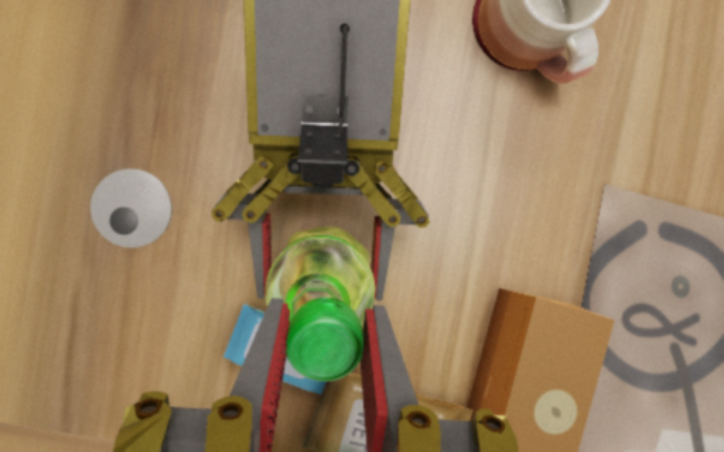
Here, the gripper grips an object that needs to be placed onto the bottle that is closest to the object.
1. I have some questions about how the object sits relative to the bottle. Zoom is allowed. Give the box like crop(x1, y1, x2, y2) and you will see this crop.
crop(240, 260, 390, 410)
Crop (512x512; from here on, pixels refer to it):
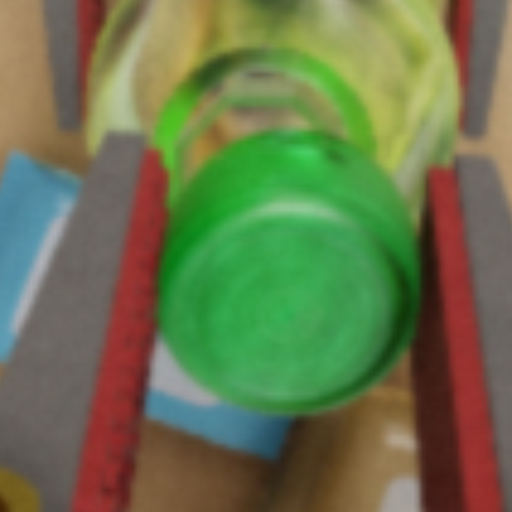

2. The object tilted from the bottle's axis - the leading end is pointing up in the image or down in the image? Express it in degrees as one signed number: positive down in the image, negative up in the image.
-18

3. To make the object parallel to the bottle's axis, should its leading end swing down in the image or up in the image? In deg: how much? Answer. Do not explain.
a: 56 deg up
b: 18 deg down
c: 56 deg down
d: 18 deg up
b

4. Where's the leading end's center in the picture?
(290, 230)

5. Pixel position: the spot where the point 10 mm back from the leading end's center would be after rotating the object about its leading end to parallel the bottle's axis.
(288, 252)

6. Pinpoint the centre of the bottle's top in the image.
(260, 178)

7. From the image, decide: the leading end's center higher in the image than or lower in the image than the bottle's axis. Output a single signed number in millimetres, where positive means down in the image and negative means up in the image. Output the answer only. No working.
0.8

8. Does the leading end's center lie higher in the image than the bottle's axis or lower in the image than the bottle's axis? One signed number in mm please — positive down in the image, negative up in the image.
0.8

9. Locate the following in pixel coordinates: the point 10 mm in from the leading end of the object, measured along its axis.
(289, 278)

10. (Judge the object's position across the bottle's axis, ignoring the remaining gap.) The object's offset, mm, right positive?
4.8 mm

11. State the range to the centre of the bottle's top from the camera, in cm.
22.1 cm

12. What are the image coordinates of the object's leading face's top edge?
(290, 126)
